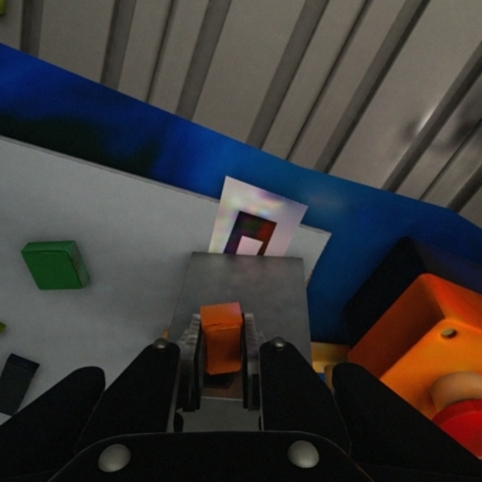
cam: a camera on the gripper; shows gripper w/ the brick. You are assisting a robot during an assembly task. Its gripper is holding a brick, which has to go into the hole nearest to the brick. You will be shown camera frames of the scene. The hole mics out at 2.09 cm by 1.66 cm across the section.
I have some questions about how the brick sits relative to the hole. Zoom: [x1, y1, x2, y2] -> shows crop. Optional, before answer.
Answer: [130, 260, 280, 410]
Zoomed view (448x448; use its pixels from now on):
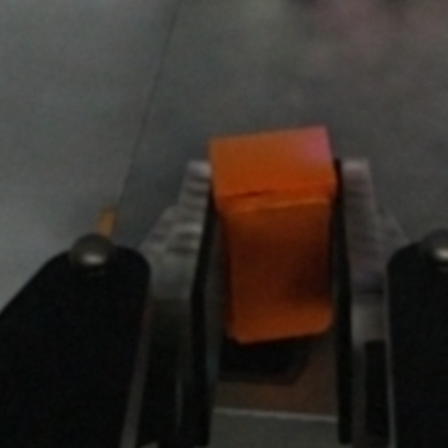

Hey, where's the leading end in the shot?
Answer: [277, 308]

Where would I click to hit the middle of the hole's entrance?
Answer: [227, 322]

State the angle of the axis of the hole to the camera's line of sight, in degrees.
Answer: 38

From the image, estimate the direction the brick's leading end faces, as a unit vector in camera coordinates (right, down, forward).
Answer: [-0.01, 0.78, 0.62]

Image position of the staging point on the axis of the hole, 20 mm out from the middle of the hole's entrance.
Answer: [222, 229]

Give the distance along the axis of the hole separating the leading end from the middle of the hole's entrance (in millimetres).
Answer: 2.9

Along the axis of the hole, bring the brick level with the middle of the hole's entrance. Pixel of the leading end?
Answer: [277, 321]

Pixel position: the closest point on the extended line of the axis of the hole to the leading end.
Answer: [226, 309]

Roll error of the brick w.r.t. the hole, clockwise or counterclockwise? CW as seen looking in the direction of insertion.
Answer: counterclockwise

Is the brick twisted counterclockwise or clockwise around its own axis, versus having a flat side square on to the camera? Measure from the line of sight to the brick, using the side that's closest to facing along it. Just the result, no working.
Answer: counterclockwise

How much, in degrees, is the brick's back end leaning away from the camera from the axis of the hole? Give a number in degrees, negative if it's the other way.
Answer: -4

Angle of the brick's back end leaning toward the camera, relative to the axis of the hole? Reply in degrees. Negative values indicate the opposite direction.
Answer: 4
